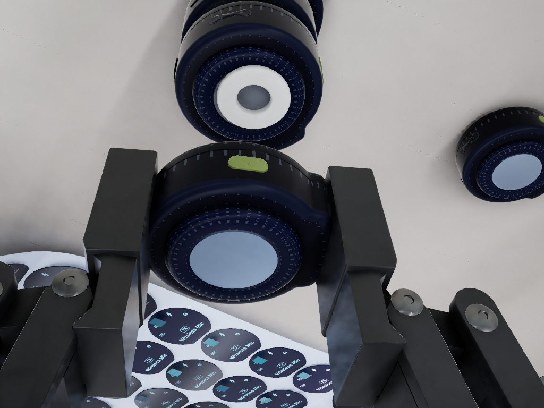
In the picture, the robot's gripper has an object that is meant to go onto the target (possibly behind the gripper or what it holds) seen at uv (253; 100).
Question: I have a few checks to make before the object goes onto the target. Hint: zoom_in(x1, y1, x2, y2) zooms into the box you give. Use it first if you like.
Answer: zoom_in(80, 0, 400, 320)
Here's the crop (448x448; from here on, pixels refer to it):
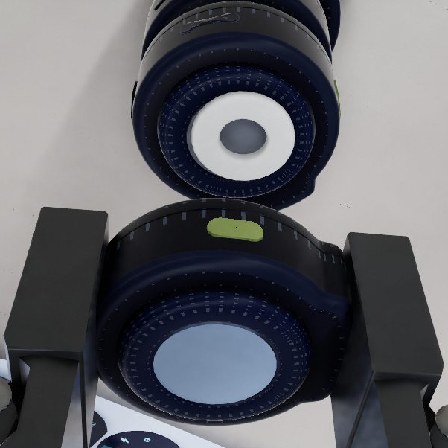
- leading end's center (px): x=223, y=290
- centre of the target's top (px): x=243, y=141
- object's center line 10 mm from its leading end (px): x=223, y=352
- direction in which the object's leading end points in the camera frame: [-0.04, -0.70, 0.71]
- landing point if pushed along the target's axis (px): x=226, y=176
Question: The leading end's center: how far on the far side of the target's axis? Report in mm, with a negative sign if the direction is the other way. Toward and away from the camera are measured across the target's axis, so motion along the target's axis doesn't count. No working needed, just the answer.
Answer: 6.1
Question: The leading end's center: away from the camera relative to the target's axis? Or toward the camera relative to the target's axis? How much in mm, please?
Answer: 6.1 mm away
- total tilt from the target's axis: 1°
